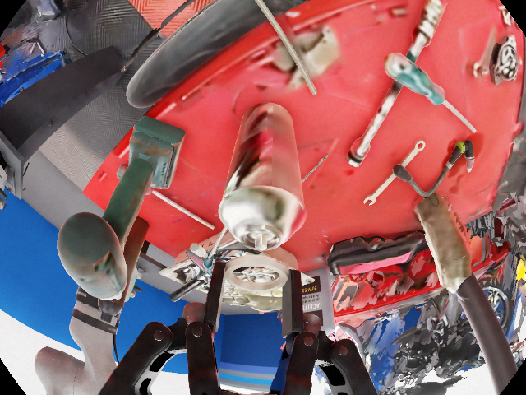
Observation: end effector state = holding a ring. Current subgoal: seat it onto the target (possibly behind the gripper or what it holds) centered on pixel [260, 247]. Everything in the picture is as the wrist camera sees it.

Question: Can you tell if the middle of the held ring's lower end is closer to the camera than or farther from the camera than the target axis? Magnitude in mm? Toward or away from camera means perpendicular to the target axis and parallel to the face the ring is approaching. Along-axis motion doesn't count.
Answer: Closer, 2 mm
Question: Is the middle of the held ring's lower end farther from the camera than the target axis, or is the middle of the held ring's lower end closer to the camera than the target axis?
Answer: Closer
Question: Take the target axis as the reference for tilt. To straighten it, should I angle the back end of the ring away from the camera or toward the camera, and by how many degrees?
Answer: Away from the camera, 7 degrees
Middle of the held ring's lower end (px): (256, 271)
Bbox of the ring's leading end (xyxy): [224, 253, 288, 285]
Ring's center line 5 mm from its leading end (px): (255, 278)
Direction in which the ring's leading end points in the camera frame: [0.05, -0.65, 0.76]
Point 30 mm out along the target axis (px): (258, 289)
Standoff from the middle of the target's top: 19 mm
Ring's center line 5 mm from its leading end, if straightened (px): (255, 279)
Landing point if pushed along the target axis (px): (257, 245)
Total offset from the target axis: 3 mm
